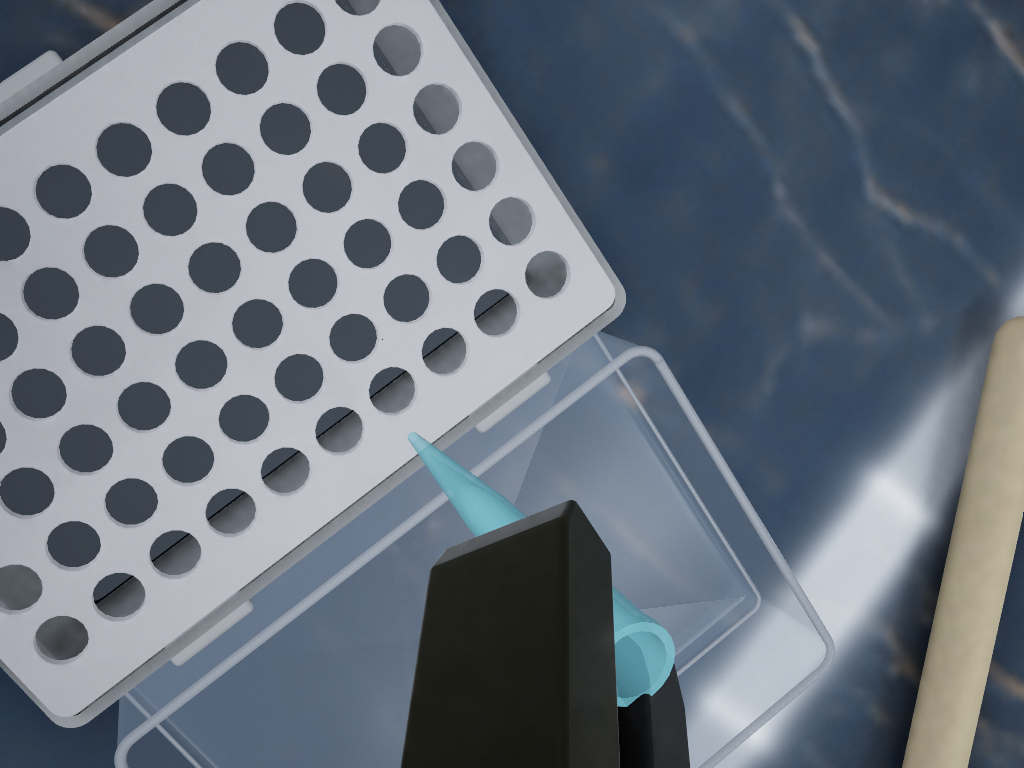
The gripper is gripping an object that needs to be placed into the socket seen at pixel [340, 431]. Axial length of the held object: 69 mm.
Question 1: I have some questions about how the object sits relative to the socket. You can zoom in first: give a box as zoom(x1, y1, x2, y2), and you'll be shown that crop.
zoom(270, 310, 510, 550)
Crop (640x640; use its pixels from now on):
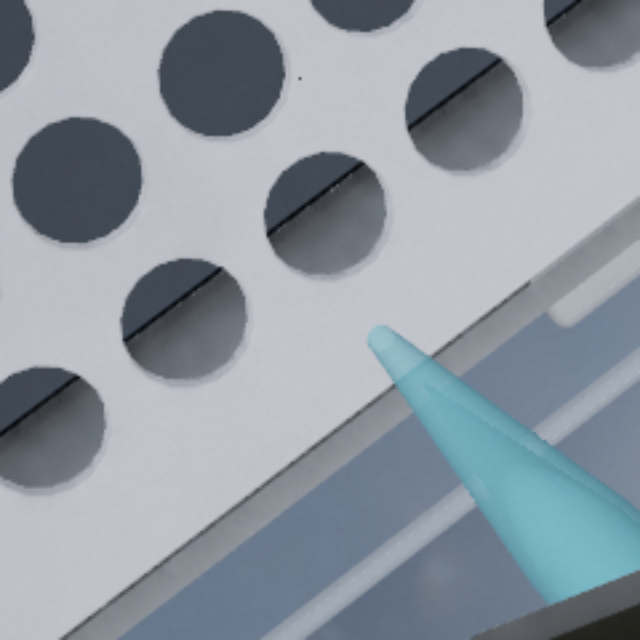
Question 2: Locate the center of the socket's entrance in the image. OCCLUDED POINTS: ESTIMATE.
[187, 323]
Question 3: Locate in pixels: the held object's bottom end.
[380, 338]
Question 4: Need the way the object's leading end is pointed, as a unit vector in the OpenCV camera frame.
[-0.40, -0.28, 0.87]
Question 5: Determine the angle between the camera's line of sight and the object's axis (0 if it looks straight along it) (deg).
27.2°
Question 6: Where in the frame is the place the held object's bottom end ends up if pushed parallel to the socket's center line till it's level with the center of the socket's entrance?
[345, 302]
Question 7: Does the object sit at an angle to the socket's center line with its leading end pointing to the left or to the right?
Left
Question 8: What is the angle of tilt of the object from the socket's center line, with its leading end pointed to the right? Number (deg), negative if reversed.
-7.2
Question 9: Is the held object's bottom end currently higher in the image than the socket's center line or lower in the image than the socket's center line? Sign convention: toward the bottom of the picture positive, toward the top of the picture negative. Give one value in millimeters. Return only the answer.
-0.7
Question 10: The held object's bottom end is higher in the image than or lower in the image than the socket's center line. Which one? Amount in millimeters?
Higher, 0.7 mm
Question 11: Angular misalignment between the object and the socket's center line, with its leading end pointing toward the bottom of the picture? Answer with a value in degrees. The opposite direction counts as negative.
-7.9
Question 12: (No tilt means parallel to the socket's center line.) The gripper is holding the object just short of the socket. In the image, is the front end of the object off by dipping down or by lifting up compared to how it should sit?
up
